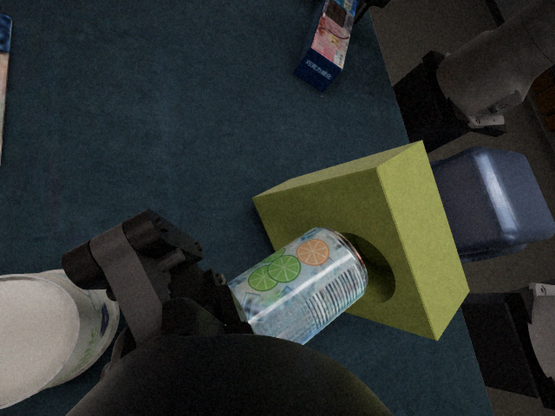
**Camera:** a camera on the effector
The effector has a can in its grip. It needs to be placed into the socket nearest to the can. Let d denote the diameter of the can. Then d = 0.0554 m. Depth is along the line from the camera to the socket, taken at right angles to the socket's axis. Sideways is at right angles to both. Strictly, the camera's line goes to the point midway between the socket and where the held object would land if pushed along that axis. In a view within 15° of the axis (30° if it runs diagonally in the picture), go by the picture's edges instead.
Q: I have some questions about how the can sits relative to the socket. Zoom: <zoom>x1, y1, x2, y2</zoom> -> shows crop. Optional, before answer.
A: <zoom>250, 140, 480, 370</zoom>
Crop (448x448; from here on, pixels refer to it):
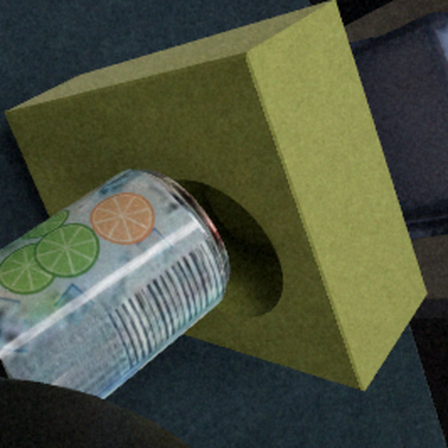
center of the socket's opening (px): (208, 249)
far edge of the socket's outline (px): (174, 275)
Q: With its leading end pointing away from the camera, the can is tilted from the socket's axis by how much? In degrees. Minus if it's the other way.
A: -11
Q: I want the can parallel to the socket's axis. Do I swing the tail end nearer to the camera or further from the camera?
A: nearer
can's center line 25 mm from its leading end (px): (123, 267)
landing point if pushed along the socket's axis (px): (189, 217)
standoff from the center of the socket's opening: 8.1 mm
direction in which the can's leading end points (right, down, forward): [0.81, -0.47, 0.35]
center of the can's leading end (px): (176, 228)
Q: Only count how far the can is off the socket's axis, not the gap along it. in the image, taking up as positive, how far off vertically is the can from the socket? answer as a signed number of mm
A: +12.6 mm
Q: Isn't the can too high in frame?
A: Yes
